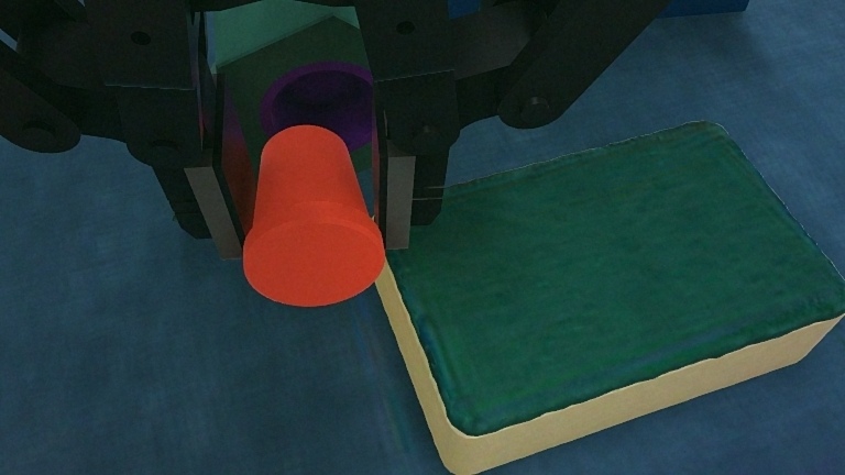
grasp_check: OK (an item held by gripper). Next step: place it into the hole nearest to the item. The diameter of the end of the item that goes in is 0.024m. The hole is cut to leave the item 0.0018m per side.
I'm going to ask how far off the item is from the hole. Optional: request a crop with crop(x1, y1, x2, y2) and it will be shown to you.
crop(130, 0, 520, 390)
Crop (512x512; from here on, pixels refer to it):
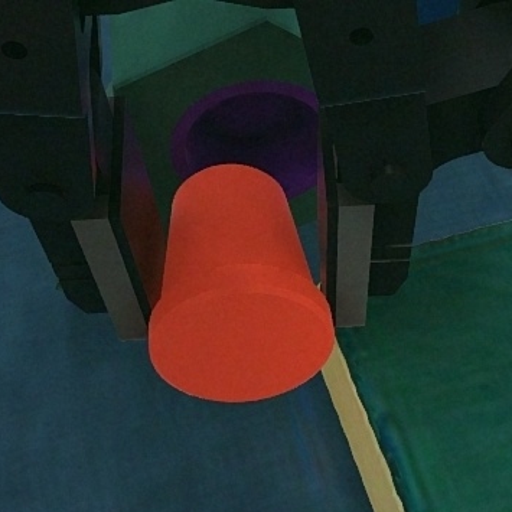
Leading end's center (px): [229, 204]
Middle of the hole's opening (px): [257, 147]
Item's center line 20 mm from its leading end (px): [237, 285]
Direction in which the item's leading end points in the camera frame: [-0.17, -0.75, 0.64]
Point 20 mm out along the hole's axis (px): [270, 226]
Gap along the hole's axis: 15.1 mm
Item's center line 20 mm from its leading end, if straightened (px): [241, 292]
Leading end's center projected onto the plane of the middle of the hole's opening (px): [221, 145]
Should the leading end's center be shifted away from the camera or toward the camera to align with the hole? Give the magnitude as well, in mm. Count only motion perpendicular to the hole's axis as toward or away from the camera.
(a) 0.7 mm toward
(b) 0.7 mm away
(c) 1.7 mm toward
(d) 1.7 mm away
d
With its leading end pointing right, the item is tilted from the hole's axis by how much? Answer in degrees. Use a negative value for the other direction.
1.4
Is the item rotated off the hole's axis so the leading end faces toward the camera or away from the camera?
Away
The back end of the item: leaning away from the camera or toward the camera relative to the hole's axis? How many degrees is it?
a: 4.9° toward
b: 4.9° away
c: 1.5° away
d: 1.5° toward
a
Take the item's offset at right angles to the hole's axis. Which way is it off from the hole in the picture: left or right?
Left
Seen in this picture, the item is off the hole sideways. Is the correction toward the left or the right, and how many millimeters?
Toward the right, 6.7 mm
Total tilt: 5.1°
